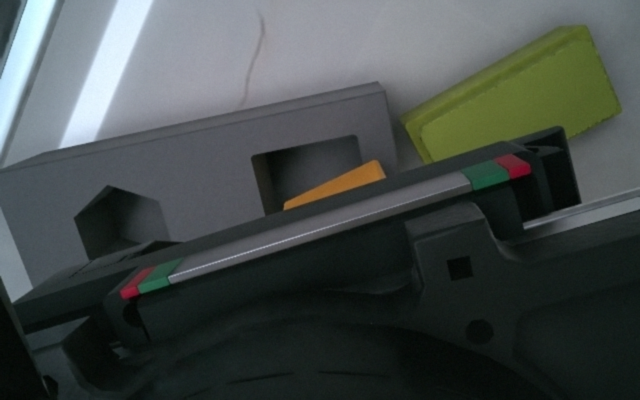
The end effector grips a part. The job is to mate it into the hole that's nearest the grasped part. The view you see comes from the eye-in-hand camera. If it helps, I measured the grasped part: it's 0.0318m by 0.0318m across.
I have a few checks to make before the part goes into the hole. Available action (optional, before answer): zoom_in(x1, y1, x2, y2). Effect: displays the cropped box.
zoom_in(200, 50, 490, 340)
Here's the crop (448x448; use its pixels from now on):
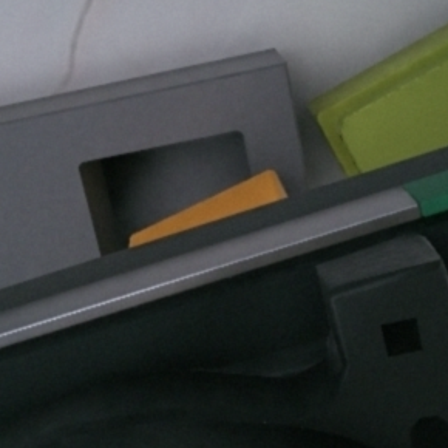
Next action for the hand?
Tilt the part's back end 6.5 degrees nearer to the camera, pivoting on its leading end. Roll it 15.2 degrees clockwise, as seen from its back end. Move the part 1.2 cm to the left and 0.7 cm nearer to the camera. Then slide it straight in.
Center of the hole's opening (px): [176, 226]
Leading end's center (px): [234, 267]
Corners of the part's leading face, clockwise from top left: [128, 236], [272, 167], [338, 297], [200, 357]
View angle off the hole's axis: 16.7 degrees
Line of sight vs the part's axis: 26.1 degrees
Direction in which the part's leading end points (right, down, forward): [0.01, -0.40, 0.92]
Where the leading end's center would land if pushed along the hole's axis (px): [234, 260]
